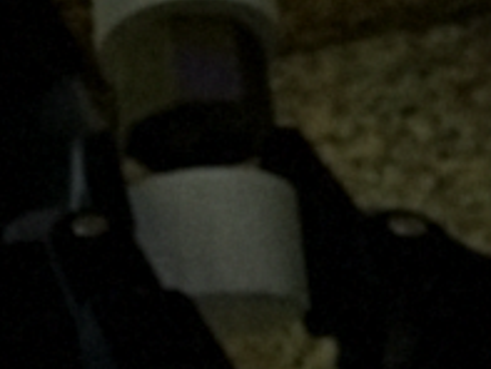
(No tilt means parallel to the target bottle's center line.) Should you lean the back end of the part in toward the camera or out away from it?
toward
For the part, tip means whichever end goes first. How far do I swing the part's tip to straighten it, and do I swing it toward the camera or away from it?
5°, away from the camera
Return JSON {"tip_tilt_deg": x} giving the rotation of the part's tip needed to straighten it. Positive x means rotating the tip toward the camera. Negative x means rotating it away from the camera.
{"tip_tilt_deg": -5}
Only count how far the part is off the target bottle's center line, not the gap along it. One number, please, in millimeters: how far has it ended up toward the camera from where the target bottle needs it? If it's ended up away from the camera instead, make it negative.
-11.3 mm
